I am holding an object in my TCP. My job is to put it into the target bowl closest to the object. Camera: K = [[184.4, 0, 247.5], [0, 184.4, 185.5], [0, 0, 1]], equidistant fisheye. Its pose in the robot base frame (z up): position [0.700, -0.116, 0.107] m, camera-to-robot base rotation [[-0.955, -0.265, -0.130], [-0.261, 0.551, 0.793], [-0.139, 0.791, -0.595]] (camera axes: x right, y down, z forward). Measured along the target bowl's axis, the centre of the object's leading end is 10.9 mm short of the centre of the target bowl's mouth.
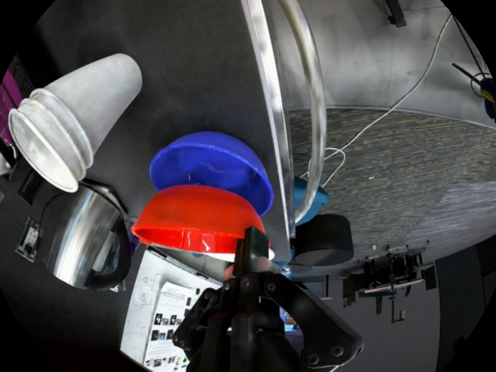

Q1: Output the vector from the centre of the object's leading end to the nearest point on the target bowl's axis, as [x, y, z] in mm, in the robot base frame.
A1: [-1.0, -6.3, 0.0]
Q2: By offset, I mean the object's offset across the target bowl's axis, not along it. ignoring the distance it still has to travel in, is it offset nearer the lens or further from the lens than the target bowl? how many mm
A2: further from the lens, 6 mm
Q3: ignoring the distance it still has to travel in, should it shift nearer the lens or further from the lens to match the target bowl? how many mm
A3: nearer the lens, 6 mm
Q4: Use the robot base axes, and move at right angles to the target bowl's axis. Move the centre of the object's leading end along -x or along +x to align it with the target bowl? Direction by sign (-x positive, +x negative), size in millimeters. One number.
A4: 1
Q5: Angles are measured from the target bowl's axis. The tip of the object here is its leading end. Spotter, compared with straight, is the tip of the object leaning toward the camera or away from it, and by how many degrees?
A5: Toward the camera, 7°
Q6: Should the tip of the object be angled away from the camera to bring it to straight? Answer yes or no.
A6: yes
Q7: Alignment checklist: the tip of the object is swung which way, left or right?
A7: left
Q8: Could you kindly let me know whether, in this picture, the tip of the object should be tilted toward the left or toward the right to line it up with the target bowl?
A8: The tip should be tilted toward the right.
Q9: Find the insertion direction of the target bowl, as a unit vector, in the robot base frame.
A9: [0.00, 0.00, -1.00]
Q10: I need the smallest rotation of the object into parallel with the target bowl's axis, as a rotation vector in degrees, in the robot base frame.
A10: [8, 9, 0]
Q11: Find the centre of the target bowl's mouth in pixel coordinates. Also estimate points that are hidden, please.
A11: (208, 194)
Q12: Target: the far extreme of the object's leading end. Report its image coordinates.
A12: (199, 217)
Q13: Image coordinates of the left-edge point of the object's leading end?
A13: (158, 197)
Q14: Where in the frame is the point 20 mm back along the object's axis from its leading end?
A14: (202, 222)
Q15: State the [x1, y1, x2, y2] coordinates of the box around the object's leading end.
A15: [158, 183, 250, 218]
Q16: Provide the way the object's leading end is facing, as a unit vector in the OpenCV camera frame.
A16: [0.02, -0.89, 0.45]
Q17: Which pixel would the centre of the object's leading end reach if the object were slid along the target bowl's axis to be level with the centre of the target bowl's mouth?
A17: (206, 196)
